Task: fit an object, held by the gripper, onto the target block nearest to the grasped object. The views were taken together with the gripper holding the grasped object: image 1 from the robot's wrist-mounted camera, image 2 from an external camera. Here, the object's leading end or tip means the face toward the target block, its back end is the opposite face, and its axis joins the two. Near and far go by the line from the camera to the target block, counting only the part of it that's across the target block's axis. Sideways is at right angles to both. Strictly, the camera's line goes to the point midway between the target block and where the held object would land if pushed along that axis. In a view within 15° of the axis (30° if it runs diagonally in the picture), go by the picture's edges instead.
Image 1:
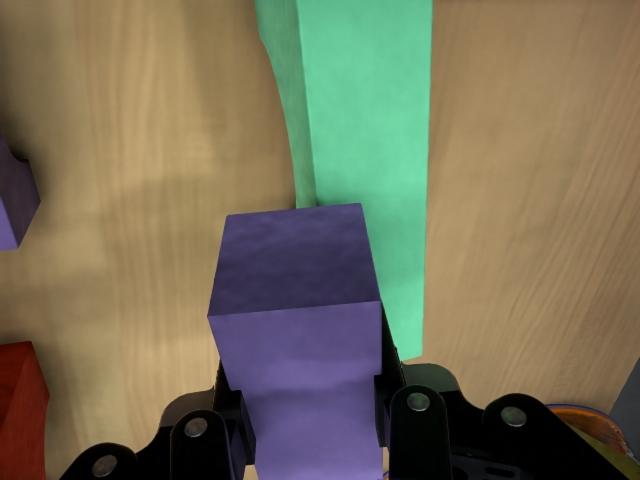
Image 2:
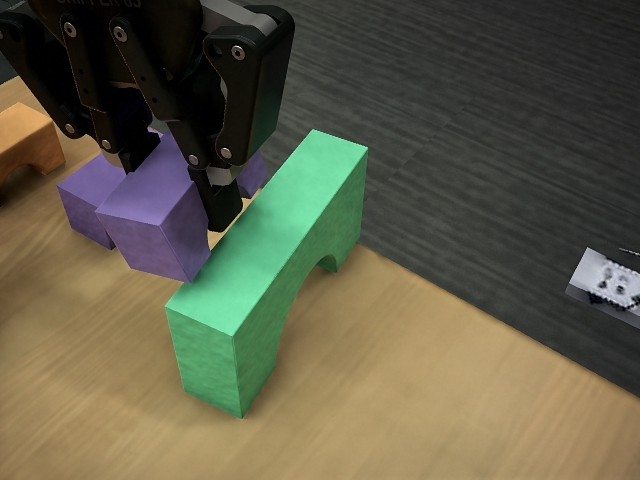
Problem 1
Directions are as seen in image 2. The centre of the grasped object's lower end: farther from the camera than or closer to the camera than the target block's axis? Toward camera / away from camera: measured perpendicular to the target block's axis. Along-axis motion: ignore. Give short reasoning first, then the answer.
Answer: Image 2: leading end at (202, 219), target block at (278, 217)
Image 1: leading end at (307, 306), target block at (374, 198)
Let g be the gap along the axis, d the offset away from image 2's camera, and s the offset to the right in image 2
s ≈ -37.9 mm
In image 2 it looks 0.0 mm out along the axis: 0.71 g + 0.7 d + 0.05 s = 0.0
In image 1 it looks 12.8 mm out along the axis: 0.55 g - 0.84 d - 0.03 s = 12.8
Solving: g = 9.9 mm, d = -7.4 mm
Answer: closer
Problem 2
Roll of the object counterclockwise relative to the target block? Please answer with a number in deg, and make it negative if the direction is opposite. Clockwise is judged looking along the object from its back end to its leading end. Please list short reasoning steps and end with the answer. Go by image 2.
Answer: Across its leading end, its midline runs from (159, 275) to (239, 170)
Matched to the target block, that would run from (158, 275) to (240, 170)
So it's rolled about 1° counterclockwise
Answer: 1
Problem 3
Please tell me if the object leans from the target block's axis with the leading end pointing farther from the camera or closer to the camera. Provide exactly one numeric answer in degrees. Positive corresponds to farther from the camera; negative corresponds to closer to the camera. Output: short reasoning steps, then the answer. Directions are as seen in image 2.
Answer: Leading end at (202, 219)
30 mm back along its center line: (179, 173)
If it were straight, that would be at (195, 173)
The difference has a component of 2.2 px farther from the camera
At about 1.43 px/mm, that's 2.2 / 1.43 = 1.5 mm
Its back end leans asin(1.5 / 30) = 3° that way, so its leading end points closer to the camera
Answer: -3
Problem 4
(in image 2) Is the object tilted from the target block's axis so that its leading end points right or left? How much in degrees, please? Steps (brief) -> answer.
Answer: Leading end at (202, 219)
30 mm back along its center line: (179, 173)
If it were straight, that would be at (195, 173)
The difference has a component of 16.0 px left
At about 2.21 px/mm, that's 16.0 / 2.21 = 7.2 mm
Its back end leans asin(7.2 / 30) = 14° that way, so its leading end points right
Answer: right, 14°
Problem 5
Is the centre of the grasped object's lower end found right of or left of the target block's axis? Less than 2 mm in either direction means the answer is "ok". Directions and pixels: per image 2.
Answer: left
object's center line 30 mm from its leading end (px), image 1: (309, 387)
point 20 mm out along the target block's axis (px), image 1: (399, 228)
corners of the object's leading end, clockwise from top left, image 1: (225, 215), (362, 202), (368, 375), (266, 384)
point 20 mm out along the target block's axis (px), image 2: (277, 188)
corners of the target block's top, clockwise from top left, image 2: (311, 128), (369, 147), (232, 337), (162, 305)
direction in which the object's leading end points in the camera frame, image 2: [0.22, 0.68, 0.70]
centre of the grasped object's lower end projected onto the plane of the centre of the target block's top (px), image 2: (204, 234)
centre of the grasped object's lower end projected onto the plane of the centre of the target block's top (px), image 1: (299, 288)
